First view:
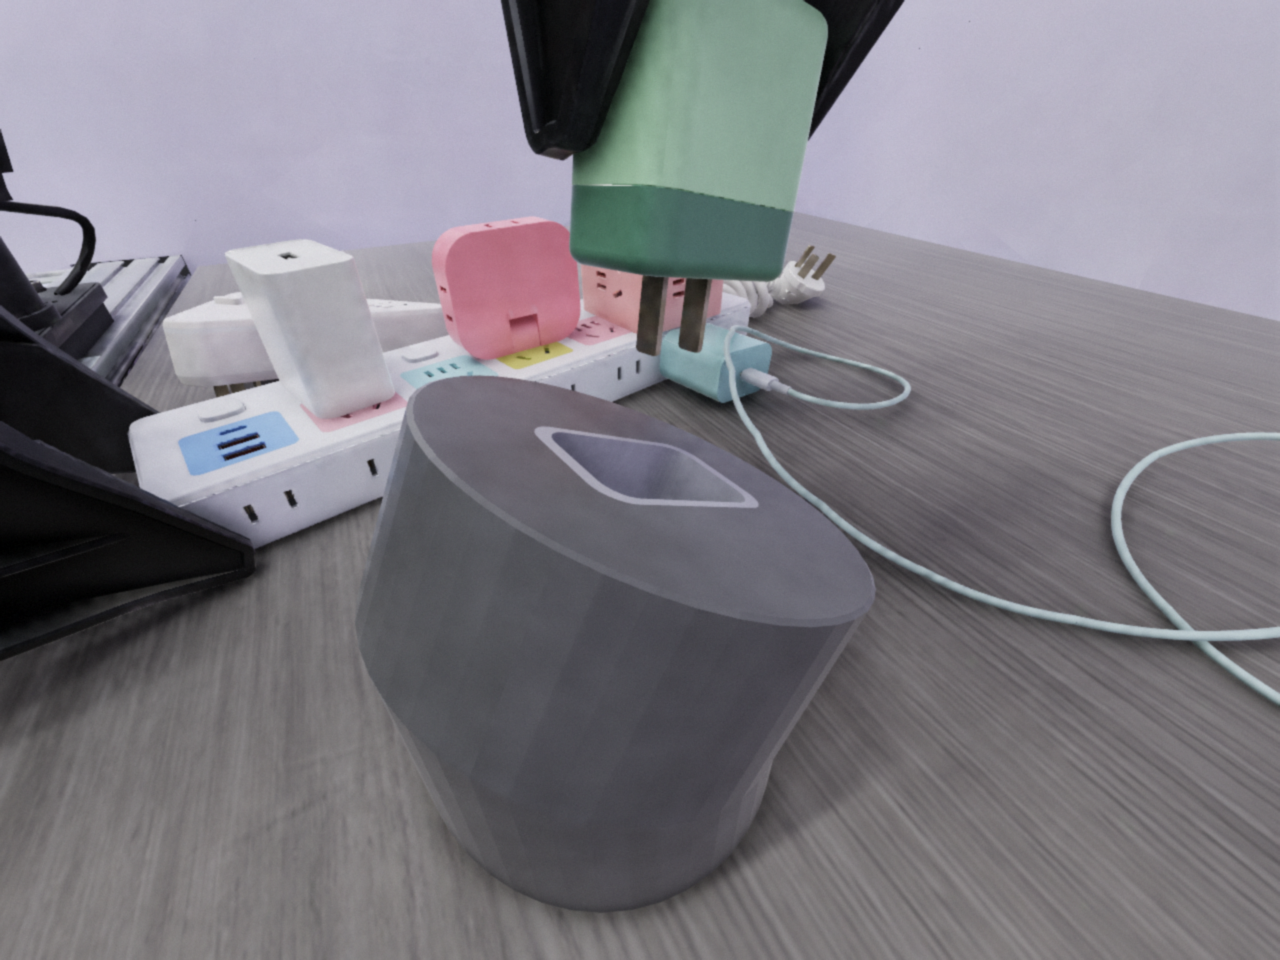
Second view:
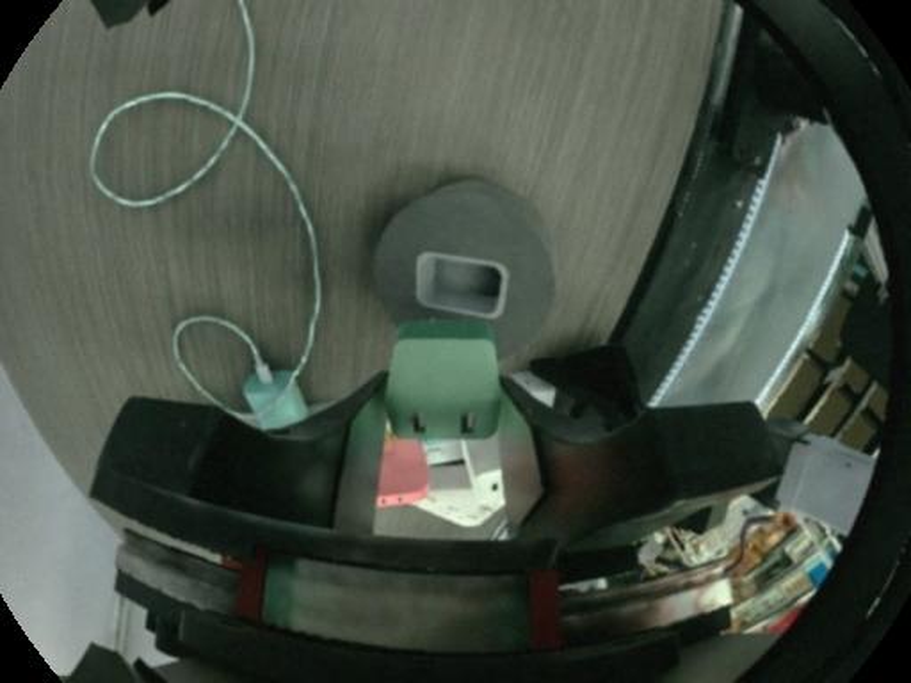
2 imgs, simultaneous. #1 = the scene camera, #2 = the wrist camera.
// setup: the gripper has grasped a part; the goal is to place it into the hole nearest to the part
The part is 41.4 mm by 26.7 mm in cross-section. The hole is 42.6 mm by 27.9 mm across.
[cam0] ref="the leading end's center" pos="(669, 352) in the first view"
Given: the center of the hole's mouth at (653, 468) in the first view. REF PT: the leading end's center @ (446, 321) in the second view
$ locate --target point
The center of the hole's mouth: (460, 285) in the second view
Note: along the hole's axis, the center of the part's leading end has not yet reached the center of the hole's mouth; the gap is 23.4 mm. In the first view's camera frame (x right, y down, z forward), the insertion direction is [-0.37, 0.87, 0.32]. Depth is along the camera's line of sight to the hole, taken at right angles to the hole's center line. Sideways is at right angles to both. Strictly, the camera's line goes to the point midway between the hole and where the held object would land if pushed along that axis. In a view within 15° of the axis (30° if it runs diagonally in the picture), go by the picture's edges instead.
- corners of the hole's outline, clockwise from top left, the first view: (540, 429), (677, 448), (755, 503), (616, 497)

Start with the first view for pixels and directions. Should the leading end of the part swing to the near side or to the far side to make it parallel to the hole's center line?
near side
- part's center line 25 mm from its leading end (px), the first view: (684, 224)

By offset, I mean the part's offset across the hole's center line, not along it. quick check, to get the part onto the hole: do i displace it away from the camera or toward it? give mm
toward the camera, 6.6 mm

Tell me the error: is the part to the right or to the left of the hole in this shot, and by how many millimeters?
To the left, 6.6 millimeters

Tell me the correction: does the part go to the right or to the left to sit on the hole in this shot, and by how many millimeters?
To the right, 6.6 millimeters

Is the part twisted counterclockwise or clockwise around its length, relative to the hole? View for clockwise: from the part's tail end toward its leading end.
counterclockwise
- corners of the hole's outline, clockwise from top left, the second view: (422, 255), (503, 267), (496, 316), (421, 302)
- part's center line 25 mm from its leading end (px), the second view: (445, 356)
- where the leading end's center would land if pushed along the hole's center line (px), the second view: (458, 301)
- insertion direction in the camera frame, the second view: [0.26, -0.51, 0.82]
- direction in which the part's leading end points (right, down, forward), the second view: [0.00, -0.64, 0.77]
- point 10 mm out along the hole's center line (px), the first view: (671, 426)
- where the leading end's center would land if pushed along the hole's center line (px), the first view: (629, 448)

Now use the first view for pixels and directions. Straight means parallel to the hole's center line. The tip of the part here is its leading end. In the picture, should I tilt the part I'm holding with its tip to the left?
Yes

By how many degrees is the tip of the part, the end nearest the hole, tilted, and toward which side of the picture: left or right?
16° to the right

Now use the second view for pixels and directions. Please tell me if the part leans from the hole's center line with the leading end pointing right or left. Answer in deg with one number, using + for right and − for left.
-17

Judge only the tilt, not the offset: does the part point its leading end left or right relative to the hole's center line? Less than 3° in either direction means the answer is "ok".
left
